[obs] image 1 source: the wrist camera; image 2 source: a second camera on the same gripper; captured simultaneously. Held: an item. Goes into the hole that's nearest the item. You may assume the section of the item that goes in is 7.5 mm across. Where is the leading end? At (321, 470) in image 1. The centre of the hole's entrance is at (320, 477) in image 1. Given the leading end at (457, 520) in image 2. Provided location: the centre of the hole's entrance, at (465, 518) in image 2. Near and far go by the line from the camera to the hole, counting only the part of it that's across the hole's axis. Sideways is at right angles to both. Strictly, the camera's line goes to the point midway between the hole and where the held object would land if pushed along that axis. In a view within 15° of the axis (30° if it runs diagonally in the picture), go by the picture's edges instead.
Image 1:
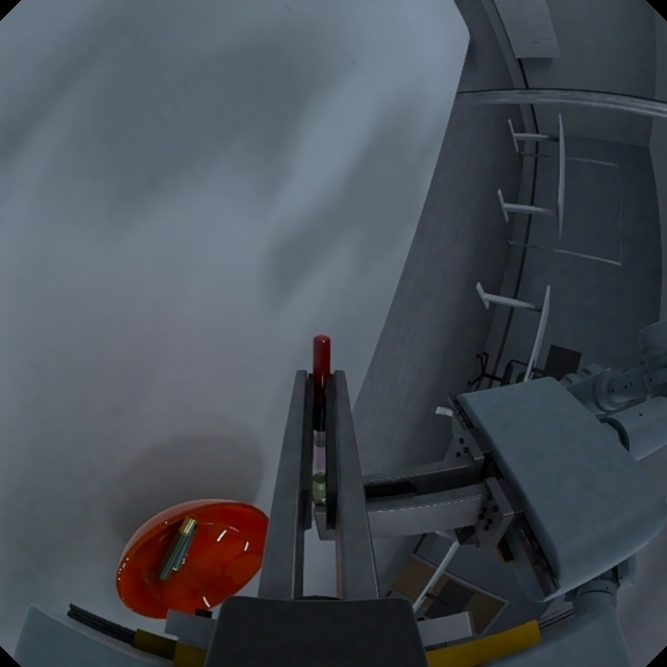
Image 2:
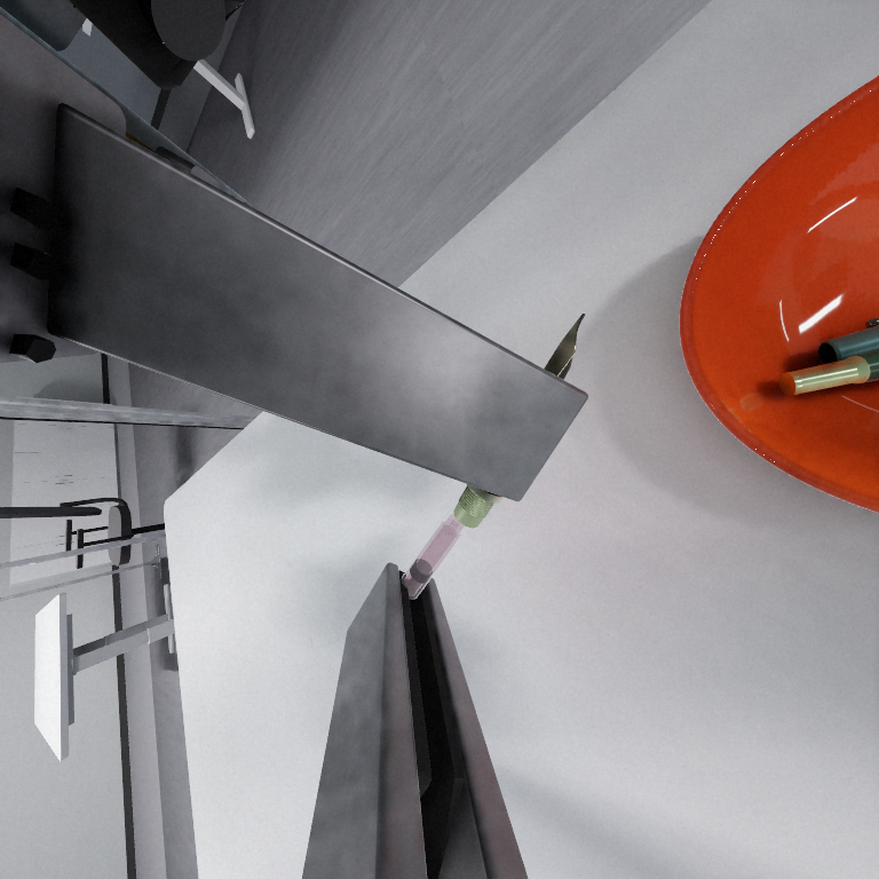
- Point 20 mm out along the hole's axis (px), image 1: (315, 449)
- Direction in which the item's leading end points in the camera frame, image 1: [-0.02, 0.91, 0.41]
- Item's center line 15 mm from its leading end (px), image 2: (431, 556)
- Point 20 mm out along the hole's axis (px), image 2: (435, 567)
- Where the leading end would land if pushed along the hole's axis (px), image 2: (461, 513)
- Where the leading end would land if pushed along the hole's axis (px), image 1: (321, 474)

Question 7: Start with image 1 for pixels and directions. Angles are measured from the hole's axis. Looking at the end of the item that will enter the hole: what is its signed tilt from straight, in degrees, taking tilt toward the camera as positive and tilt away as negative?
-1.8°

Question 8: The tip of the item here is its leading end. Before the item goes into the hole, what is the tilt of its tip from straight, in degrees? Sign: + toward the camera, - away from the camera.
-1.8°

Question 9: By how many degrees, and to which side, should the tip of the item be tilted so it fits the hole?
4.9° to the right

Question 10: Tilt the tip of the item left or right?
Right

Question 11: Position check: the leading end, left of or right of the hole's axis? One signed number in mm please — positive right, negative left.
+1.1

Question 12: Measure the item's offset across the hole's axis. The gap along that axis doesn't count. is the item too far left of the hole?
no

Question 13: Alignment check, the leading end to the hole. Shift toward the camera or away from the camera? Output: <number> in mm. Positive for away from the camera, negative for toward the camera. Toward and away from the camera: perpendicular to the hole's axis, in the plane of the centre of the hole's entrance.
-2.1

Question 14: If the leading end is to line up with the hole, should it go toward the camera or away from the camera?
Toward
